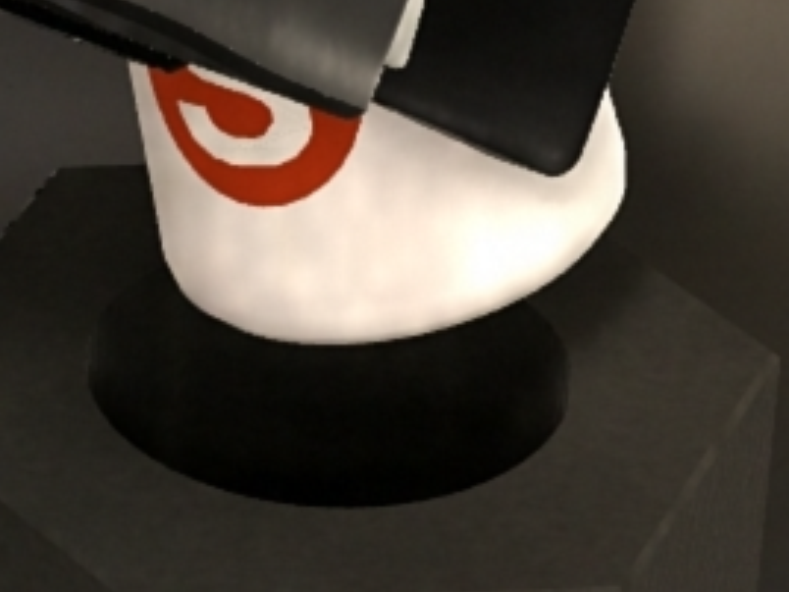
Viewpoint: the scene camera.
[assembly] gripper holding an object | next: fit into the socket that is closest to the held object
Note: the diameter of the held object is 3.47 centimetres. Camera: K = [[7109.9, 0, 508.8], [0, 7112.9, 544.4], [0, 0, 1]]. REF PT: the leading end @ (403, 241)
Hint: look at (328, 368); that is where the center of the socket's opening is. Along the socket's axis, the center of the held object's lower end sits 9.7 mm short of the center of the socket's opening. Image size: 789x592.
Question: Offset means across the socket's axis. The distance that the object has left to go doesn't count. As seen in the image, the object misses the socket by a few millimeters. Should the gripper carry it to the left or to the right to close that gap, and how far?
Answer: To the left, 5.0 mm

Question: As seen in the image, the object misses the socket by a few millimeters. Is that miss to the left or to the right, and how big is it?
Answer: To the right, 5.0 mm

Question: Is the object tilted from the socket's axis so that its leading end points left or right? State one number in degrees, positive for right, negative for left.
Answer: 15

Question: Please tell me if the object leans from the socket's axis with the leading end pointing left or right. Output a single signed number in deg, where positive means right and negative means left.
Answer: 15

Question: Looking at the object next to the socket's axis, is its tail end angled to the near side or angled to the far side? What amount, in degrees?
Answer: 4 degrees to the far side

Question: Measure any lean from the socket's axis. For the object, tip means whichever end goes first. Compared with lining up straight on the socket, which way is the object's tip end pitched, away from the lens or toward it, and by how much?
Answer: Toward the lens, 4°

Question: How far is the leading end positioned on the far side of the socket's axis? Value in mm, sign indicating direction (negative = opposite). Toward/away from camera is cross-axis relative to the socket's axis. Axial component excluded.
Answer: 2.9

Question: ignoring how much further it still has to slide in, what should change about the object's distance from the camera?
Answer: make it closer
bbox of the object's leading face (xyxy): [185, 131, 623, 357]
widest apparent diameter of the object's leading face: 446 px
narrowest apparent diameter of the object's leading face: 206 px
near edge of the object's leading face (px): (393, 351)
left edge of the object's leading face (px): (185, 278)
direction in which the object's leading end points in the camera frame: [0.19, 0.84, 0.50]
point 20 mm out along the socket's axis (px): (342, 139)
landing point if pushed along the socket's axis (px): (396, 351)
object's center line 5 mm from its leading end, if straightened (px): (407, 184)
